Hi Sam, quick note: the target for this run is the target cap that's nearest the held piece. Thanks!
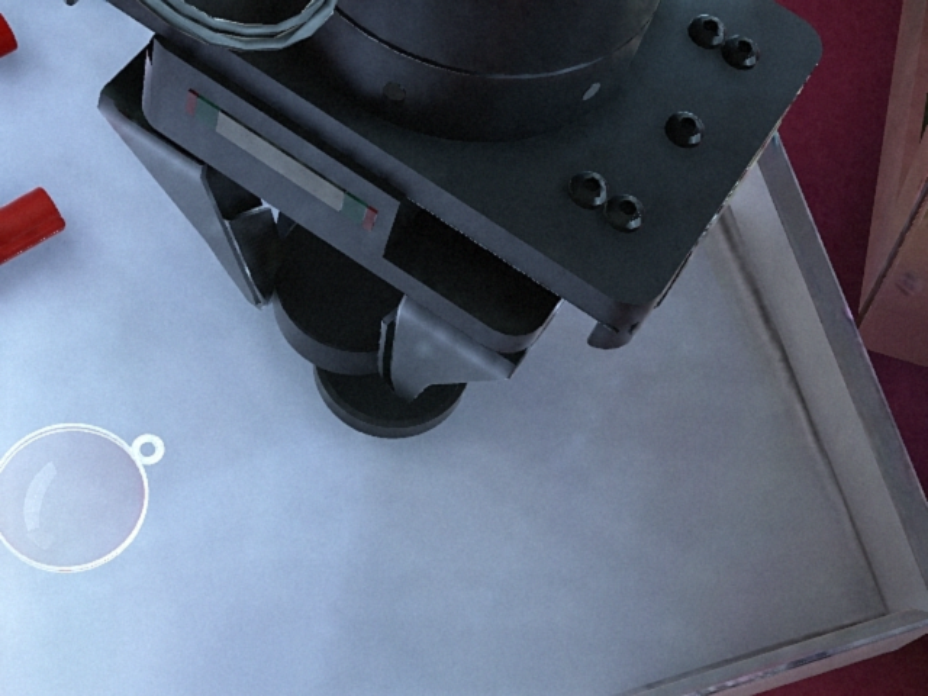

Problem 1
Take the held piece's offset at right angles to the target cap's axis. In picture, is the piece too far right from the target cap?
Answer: No

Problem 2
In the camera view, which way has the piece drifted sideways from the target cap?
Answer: To the left

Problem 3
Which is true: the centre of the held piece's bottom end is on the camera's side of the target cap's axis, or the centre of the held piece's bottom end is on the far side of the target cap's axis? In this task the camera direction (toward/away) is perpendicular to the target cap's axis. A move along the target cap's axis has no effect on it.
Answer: Far side
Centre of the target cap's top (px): (393, 351)
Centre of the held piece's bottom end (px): (353, 300)
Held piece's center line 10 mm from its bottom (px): (357, 279)
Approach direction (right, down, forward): [-0.12, 0.37, 0.92]
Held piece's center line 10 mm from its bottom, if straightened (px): (356, 279)
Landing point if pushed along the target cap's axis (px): (351, 313)
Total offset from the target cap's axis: 11.5 mm
